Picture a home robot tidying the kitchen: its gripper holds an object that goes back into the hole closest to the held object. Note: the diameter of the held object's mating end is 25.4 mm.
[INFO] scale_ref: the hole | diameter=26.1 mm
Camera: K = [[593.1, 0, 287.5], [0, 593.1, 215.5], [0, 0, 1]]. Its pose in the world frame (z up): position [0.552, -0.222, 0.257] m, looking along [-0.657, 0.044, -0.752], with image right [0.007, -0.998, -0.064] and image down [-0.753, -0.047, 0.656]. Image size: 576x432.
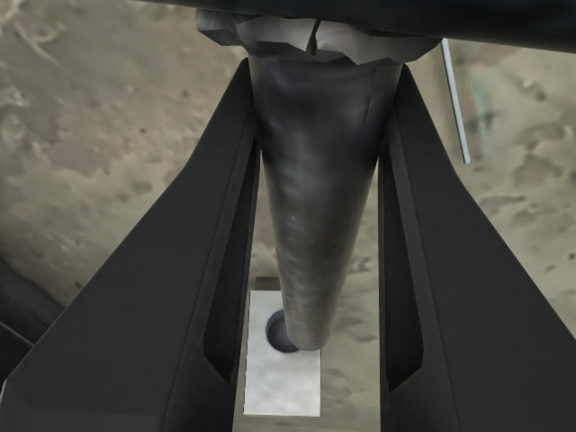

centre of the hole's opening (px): x=287, y=330

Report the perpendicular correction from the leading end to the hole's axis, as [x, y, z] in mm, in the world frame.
[0.5, 12.4, -0.9]
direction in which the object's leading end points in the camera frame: [0.02, 0.36, 0.93]

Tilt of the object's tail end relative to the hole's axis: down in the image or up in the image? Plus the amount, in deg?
down, 1.0°

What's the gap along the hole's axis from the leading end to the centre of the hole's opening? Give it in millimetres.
Hard to tell when looking along the axis: about 0 to 29 mm. A side view would settle it.

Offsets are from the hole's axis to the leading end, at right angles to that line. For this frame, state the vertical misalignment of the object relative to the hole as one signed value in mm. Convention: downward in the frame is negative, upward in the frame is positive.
-1.8 mm

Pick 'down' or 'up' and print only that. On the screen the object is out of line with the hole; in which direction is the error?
down
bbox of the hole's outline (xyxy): [265, 308, 310, 352]
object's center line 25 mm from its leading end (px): x=309, y=320
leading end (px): x=309, y=328

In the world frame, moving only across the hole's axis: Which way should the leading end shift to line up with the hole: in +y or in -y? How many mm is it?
+y, 12.4 mm
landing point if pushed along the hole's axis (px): x=308, y=333
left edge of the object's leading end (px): x=286, y=328

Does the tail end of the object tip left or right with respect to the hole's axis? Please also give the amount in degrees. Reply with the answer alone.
right, 0.4°
